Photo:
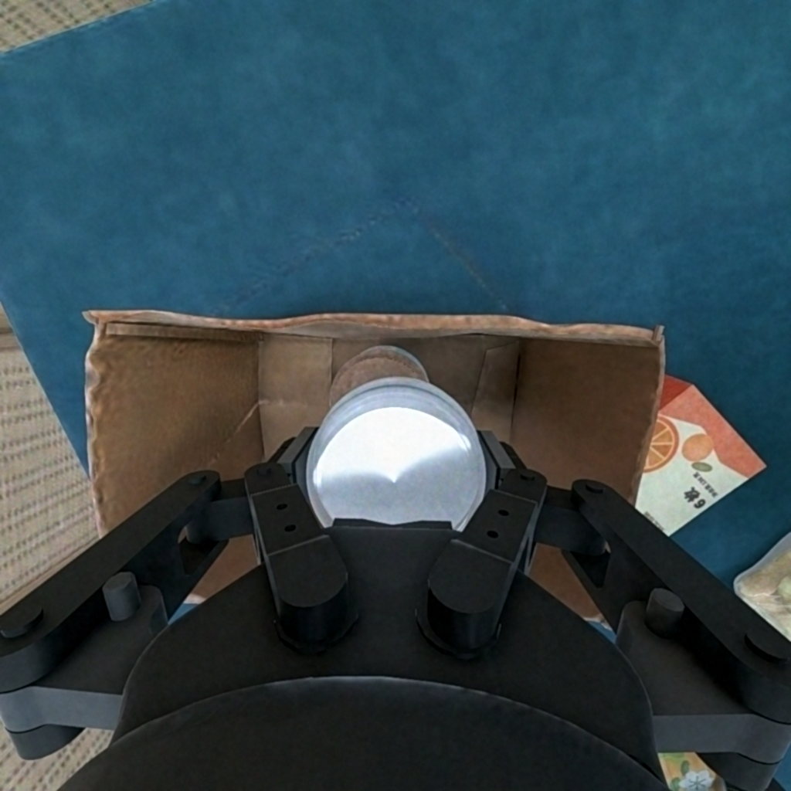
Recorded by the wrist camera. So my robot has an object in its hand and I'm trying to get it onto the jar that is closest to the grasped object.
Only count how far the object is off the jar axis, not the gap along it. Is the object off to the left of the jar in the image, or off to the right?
It's off to the right.

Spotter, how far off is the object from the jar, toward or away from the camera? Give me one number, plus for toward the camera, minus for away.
-5 mm

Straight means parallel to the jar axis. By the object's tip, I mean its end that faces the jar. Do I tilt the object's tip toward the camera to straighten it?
Yes.

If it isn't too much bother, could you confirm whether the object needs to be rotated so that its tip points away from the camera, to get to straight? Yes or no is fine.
No

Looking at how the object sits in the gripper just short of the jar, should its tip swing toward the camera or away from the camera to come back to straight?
Its tip should swing 6.5° toward the camera.
